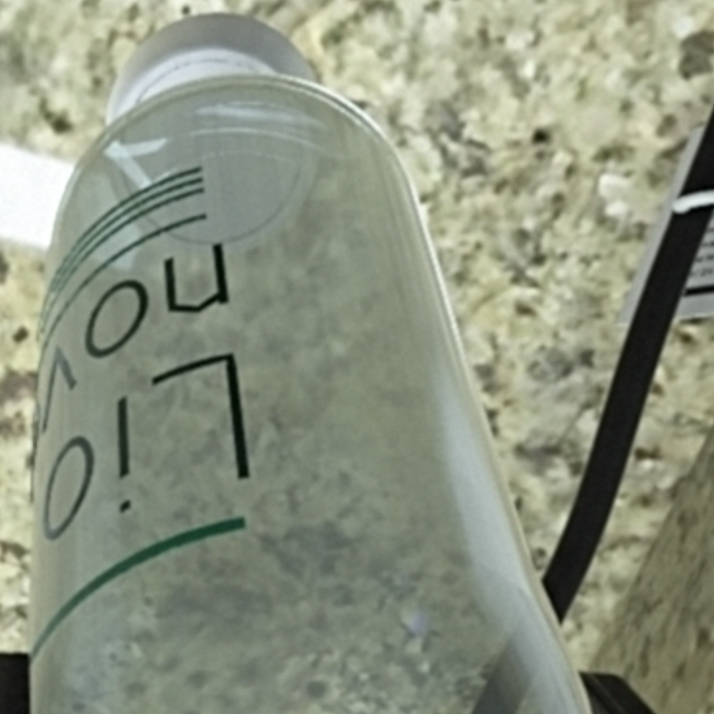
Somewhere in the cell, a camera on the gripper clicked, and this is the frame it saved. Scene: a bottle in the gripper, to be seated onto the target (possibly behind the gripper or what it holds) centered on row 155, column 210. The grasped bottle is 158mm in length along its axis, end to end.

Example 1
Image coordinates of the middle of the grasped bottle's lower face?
(230, 236)
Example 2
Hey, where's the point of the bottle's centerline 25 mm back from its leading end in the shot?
(242, 333)
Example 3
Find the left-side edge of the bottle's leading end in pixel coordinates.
(53, 241)
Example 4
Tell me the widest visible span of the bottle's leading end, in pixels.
360
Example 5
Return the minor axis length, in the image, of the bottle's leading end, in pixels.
307
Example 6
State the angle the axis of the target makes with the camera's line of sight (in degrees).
14
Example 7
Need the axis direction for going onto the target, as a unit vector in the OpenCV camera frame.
[0.12, -0.51, 0.85]
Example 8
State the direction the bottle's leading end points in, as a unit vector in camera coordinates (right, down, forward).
[0.01, -0.72, 0.69]
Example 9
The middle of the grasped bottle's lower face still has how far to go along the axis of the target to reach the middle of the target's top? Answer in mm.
Can't tell exactly from nearly end-on: about 0 to 18 mm. A look from the side would settle it.
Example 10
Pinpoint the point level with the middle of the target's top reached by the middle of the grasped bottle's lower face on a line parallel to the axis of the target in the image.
(232, 210)
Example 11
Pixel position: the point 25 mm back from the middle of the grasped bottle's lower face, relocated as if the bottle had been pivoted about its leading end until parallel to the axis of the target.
(226, 288)
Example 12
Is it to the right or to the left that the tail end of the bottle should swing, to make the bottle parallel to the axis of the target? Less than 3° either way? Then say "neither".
Left
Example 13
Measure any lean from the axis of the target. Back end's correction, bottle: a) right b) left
b
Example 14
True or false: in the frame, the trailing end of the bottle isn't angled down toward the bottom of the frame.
False
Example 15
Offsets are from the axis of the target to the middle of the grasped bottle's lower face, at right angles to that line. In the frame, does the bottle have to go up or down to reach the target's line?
It has to go up in the frame.
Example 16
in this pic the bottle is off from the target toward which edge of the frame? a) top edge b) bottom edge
b
